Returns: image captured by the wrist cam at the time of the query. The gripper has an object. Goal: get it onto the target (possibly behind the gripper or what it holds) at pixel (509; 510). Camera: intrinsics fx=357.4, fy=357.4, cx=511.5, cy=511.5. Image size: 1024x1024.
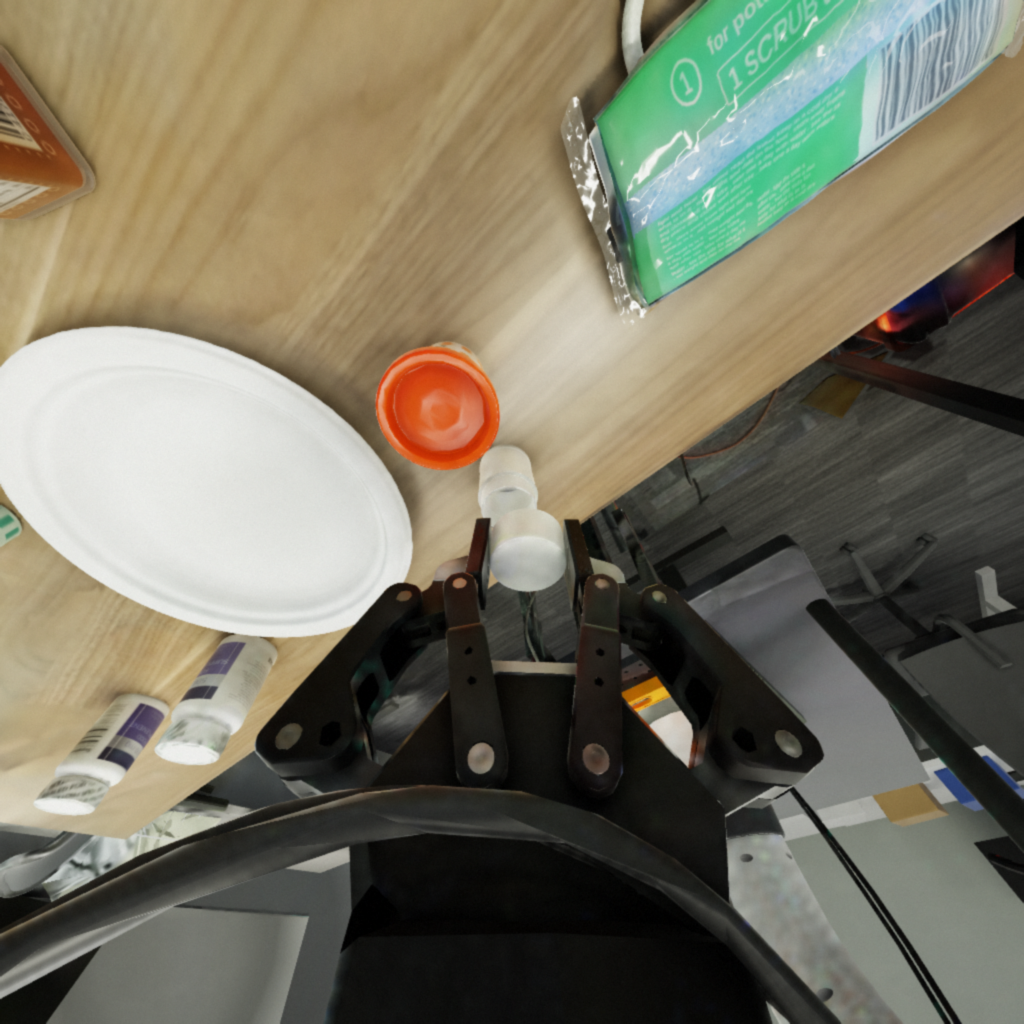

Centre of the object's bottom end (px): [526, 536]
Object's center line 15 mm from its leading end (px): [527, 559]
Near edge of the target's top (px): [506, 486]
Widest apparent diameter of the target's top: 56 px
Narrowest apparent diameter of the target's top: 46 px
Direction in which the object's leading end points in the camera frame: [0.01, -0.60, 0.80]
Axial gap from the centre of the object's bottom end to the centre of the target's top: 26.3 mm
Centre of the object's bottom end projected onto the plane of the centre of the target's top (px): [522, 504]
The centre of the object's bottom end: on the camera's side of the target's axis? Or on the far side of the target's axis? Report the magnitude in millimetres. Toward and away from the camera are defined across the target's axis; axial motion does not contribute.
2.7 mm to the camera's side
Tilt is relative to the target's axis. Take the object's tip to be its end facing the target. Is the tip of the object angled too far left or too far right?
Too far right
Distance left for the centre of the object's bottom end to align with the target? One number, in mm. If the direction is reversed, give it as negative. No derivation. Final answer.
7.3
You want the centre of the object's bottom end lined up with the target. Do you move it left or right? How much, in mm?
7.3 mm left
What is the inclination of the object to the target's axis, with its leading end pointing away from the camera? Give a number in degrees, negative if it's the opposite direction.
-1
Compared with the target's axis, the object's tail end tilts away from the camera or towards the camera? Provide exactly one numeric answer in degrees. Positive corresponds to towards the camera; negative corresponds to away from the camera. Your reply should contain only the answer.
-1
